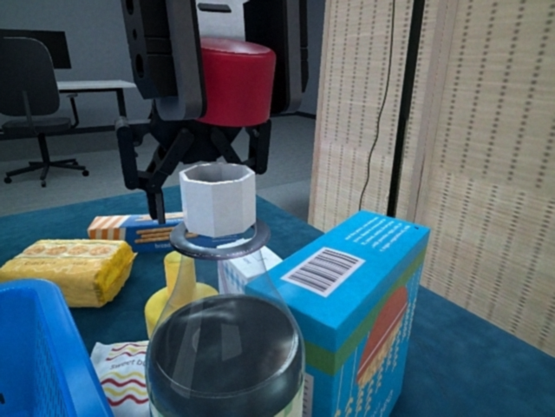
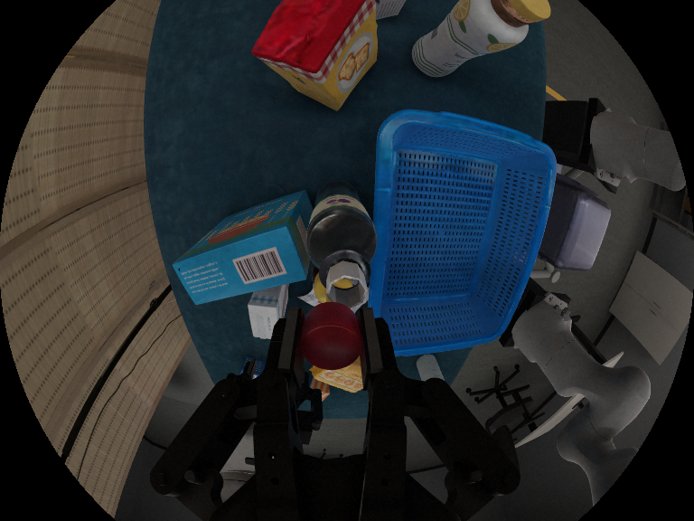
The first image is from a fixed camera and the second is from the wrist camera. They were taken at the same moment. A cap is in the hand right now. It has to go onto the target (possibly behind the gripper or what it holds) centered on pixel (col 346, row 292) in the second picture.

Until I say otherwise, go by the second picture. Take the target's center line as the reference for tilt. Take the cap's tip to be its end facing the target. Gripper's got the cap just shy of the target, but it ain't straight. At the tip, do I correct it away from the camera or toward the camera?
Toward
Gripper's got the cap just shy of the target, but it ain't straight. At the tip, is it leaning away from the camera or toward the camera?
Away
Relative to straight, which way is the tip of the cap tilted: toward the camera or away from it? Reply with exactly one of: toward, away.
away
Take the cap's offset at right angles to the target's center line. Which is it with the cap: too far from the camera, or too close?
Too far from the camera, 9.2 mm.
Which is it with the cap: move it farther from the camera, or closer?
Move it closer to the camera, 9.2 mm.
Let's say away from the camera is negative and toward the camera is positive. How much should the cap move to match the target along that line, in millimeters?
+9.2 mm
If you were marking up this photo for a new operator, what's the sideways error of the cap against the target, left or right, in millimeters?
Left, 9.9 mm
